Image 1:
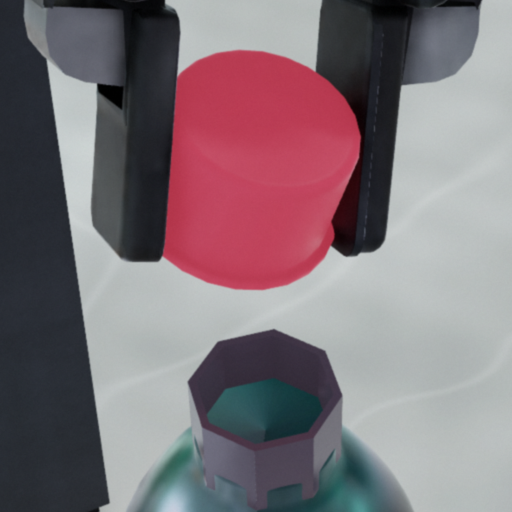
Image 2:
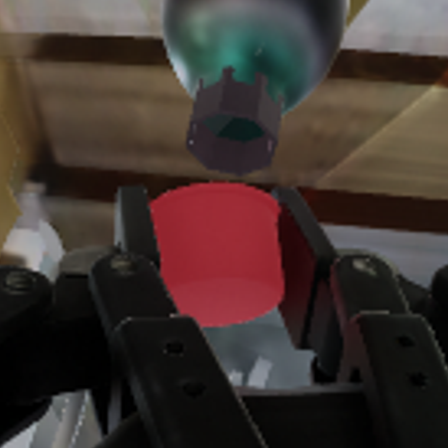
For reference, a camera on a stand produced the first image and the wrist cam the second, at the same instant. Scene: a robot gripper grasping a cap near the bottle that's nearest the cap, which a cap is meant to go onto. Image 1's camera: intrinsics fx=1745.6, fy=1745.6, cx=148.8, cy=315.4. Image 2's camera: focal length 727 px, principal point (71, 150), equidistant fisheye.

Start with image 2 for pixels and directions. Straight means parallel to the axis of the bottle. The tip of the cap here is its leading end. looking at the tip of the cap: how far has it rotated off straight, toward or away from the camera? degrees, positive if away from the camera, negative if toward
-7°

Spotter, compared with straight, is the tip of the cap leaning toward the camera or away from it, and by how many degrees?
Toward the camera, 7°

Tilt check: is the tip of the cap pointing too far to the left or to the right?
left

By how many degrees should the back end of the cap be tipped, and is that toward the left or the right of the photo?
14°, toward the left.

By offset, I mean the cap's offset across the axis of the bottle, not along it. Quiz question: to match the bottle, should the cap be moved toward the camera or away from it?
Away from it

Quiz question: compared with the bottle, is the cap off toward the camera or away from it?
Toward it

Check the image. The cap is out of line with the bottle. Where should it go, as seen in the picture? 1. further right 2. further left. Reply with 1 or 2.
1

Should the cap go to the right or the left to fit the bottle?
It should go to the right.
